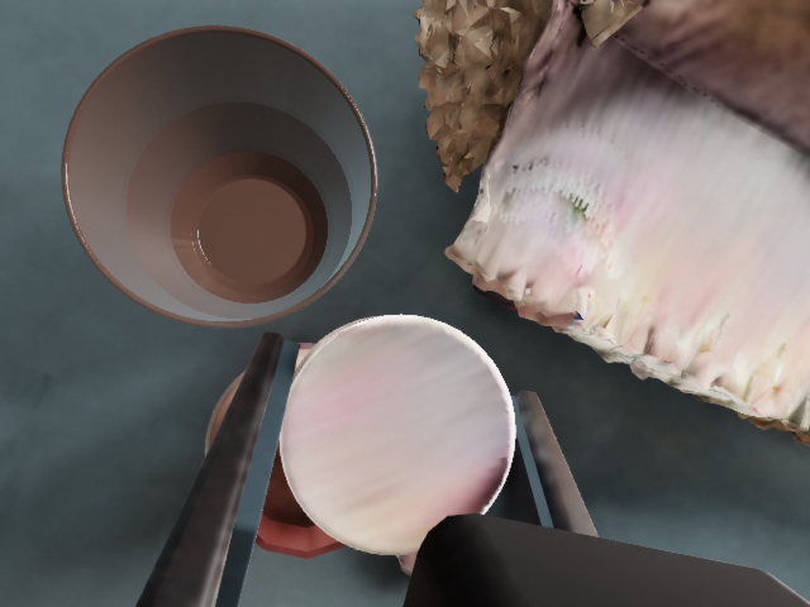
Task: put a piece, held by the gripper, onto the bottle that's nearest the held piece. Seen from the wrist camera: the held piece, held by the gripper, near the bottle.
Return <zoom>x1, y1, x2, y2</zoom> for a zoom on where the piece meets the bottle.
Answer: <zoom>70, 147, 530, 607</zoom>
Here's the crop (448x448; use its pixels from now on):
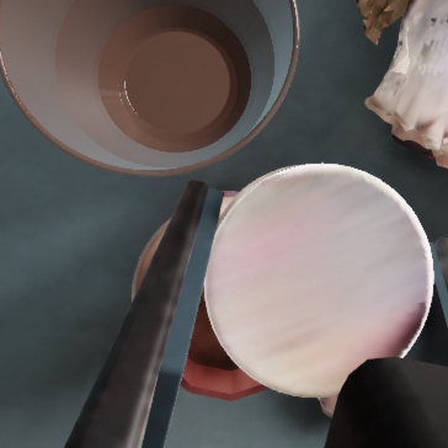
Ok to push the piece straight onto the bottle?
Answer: No. Shift the piece 15.2 mm left and 11.3 mm toward the bottom of the picture. Then push it straight on.
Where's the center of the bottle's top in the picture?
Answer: x=232, y=315
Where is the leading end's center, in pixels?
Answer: x=308, y=264
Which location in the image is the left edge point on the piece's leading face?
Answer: x=206, y=266
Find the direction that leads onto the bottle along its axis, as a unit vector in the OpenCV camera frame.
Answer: [-0.17, 0.04, 0.98]
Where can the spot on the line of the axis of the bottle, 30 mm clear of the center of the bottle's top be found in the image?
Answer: x=235, y=358
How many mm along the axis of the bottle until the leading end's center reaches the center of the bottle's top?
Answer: Can't tell exactly from nearly end-on: probably 0 to 15 mm. A side view would settle it.
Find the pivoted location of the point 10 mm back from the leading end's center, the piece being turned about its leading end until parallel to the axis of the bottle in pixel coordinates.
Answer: x=315, y=271
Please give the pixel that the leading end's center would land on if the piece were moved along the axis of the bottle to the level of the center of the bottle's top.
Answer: x=304, y=259
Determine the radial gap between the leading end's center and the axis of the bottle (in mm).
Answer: 19.0 mm
